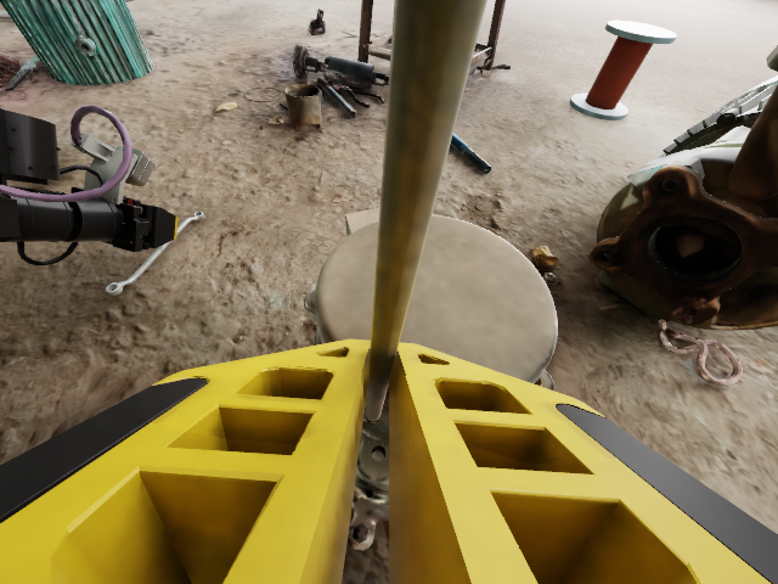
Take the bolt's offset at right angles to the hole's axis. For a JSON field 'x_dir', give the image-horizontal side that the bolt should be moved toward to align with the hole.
right
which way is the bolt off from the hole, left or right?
left
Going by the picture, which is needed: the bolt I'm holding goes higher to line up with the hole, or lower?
lower
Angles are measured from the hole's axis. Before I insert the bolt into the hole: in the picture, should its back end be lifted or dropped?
Lifted
